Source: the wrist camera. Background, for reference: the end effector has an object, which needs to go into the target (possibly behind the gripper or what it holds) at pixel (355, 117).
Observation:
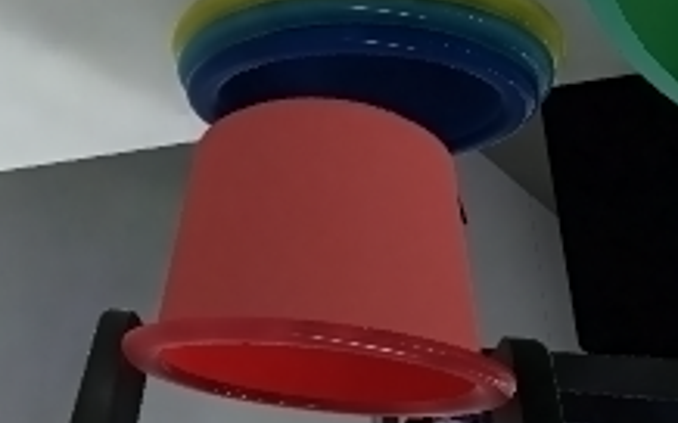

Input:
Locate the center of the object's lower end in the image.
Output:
[322, 157]

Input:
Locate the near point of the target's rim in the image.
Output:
[360, 55]

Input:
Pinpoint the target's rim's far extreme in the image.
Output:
[352, 158]

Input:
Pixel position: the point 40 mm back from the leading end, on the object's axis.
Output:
[313, 361]

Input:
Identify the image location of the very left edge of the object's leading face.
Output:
[204, 151]

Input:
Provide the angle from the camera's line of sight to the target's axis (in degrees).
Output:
70.3°

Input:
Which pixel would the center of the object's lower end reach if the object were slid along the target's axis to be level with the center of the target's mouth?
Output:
[323, 128]

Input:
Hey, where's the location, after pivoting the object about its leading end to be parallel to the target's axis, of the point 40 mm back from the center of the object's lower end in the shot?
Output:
[317, 365]

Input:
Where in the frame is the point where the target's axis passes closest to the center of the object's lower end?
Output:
[355, 148]

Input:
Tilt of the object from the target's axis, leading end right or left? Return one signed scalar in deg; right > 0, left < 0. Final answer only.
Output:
0.7

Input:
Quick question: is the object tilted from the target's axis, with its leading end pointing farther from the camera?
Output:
yes

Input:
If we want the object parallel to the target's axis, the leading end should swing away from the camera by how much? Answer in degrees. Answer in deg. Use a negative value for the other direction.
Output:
-10.0

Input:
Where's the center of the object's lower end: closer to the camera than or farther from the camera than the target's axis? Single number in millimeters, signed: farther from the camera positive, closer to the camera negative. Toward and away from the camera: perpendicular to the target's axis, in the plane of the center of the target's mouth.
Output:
8.1
